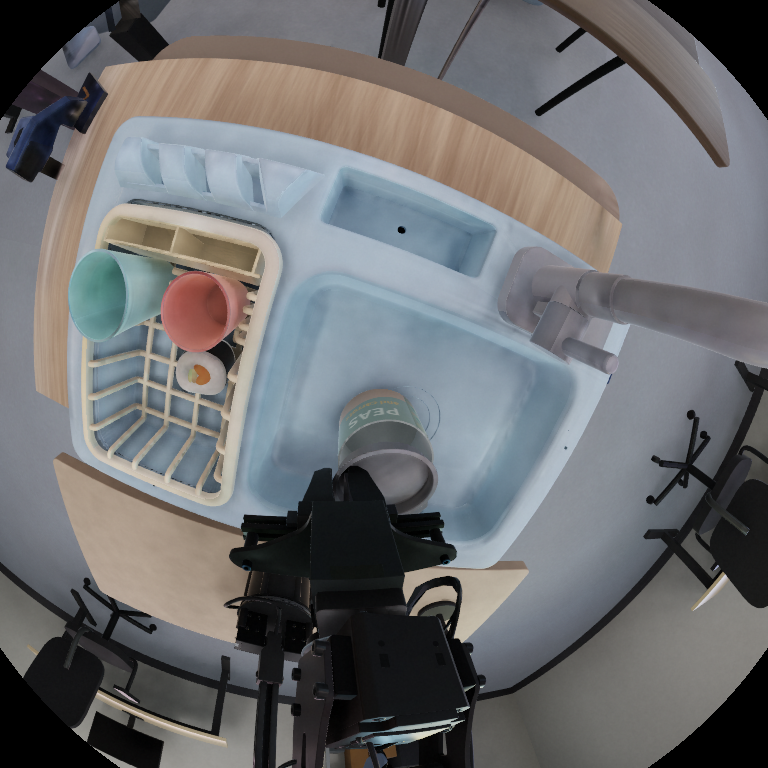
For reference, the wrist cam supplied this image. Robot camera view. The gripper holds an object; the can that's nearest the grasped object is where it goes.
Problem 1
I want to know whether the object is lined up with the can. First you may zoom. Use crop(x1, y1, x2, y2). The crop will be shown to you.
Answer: crop(310, 380, 500, 570)
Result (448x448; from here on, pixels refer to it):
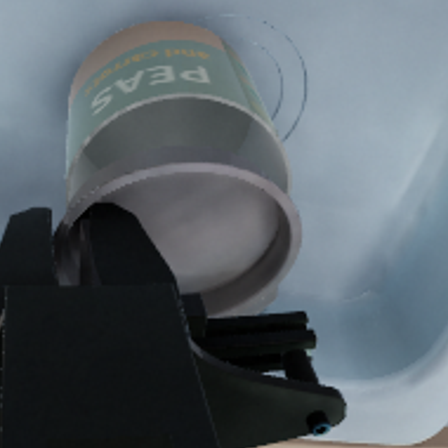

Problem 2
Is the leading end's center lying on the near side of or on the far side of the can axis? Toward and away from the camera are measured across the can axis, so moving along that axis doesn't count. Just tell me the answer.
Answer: far side

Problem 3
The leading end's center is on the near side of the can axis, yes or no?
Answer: no

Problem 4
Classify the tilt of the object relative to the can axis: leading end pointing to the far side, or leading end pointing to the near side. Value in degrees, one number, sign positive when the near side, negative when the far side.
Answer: 11

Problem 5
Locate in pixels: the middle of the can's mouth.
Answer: (179, 195)

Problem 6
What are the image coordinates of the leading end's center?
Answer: (173, 227)

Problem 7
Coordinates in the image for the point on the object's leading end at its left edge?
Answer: (65, 245)

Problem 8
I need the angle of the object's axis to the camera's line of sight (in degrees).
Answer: 48

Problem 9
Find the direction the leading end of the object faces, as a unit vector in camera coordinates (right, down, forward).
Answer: [-0.13, -0.51, 0.85]

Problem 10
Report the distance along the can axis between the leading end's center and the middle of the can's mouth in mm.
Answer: 6.7 mm

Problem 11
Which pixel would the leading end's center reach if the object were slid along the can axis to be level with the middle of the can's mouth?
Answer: (170, 213)

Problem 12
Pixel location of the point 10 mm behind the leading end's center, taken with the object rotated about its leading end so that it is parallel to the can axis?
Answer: (177, 249)
